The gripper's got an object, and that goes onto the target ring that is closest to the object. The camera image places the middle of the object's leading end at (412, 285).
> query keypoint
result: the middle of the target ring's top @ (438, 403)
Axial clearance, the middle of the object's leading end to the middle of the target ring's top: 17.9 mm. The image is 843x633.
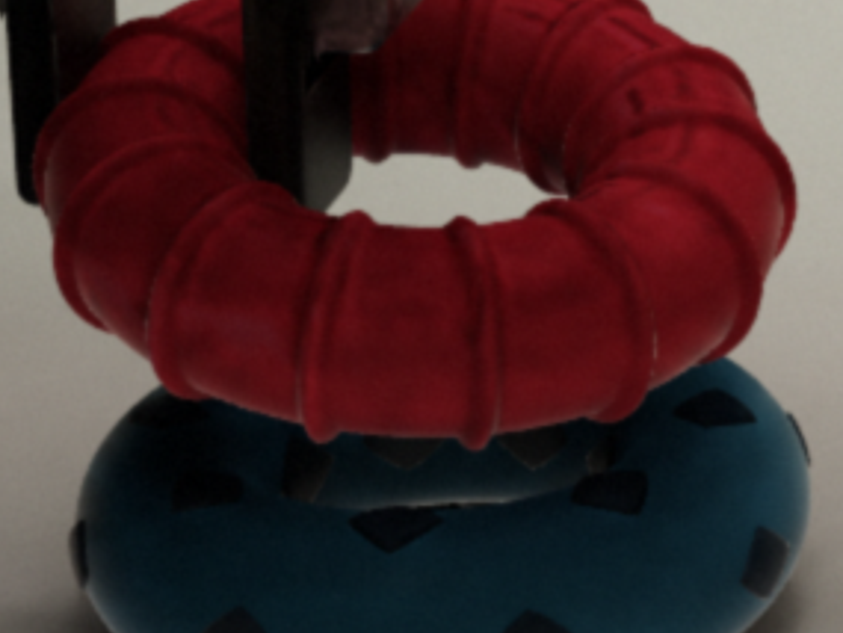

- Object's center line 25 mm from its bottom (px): (419, 117)
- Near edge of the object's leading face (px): (417, 461)
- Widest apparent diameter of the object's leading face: 636 px
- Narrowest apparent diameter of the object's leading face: 327 px
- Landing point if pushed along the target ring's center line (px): (421, 412)
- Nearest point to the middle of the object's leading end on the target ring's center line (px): (429, 276)
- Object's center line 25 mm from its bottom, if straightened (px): (399, 102)

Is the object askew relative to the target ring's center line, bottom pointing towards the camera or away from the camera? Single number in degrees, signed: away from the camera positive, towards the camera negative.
11

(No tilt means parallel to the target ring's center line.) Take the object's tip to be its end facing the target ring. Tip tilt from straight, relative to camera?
11° away from the camera.

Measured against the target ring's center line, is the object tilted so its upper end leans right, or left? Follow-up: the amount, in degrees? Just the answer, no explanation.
Right, 6°

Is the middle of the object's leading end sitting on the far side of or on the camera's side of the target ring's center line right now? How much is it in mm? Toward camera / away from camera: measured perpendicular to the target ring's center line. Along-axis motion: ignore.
Camera's side, 3 mm

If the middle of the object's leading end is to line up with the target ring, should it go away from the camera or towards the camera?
Away
